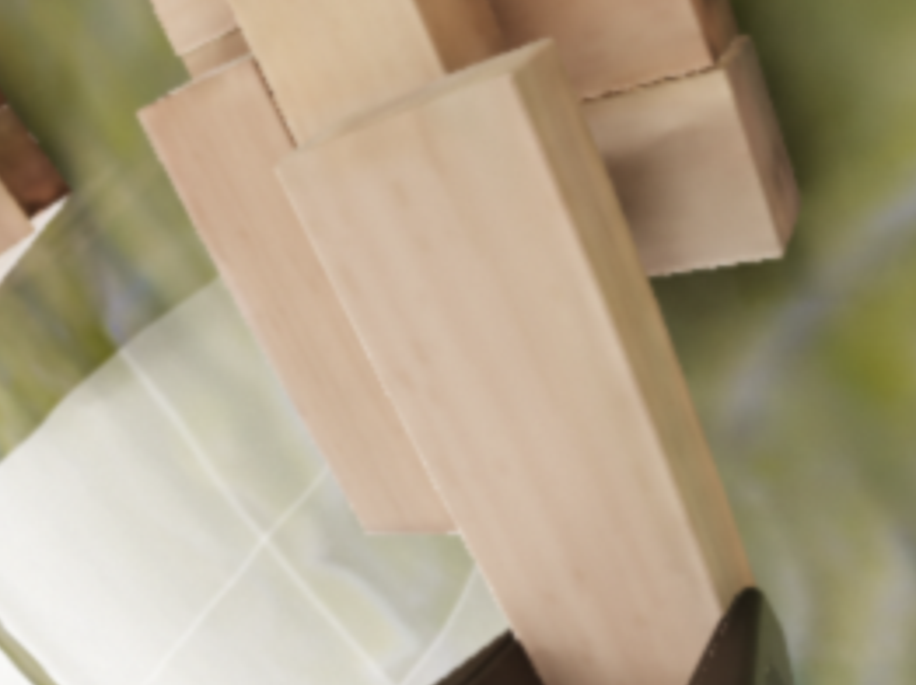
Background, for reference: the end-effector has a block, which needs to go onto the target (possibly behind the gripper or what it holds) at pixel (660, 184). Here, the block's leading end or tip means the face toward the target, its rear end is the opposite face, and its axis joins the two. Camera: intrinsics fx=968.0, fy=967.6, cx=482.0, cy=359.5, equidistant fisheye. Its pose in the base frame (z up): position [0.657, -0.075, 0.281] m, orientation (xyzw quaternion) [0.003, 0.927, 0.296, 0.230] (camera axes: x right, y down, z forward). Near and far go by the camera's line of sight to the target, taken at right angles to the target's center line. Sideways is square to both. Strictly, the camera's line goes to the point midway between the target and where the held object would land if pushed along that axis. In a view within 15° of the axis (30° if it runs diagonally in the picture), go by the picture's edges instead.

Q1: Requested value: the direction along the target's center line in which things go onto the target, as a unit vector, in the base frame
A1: [0.00, 0.00, -1.00]
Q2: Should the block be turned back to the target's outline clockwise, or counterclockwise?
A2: clockwise
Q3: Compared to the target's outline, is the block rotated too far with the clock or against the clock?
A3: against
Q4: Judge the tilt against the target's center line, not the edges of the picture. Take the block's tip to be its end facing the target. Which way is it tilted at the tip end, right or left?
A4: left
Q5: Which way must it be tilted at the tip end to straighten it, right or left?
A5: right
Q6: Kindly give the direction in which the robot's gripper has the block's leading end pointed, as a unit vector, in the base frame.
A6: [0.16, 0.08, -0.98]
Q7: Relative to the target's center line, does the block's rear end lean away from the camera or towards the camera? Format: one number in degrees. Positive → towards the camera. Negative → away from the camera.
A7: +9
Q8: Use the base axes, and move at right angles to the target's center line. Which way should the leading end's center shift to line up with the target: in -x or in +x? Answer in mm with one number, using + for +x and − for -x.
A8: -2.6
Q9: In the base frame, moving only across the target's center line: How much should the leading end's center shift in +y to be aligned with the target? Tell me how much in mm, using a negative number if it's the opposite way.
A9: -14.5
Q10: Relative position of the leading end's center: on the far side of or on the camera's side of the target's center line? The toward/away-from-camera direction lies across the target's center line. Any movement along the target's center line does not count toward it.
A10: far side
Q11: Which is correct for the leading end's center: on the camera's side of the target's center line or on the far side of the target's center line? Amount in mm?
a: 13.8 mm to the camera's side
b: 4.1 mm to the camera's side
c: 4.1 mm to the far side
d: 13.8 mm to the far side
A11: d
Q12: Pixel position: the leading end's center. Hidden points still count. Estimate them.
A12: (579, 399)
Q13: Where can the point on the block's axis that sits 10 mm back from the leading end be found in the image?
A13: (558, 452)
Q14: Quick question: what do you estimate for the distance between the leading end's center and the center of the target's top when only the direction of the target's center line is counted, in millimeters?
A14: 24.7
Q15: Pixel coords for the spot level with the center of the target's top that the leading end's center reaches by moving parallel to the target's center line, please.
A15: (647, 286)
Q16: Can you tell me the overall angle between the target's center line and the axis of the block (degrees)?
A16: 10
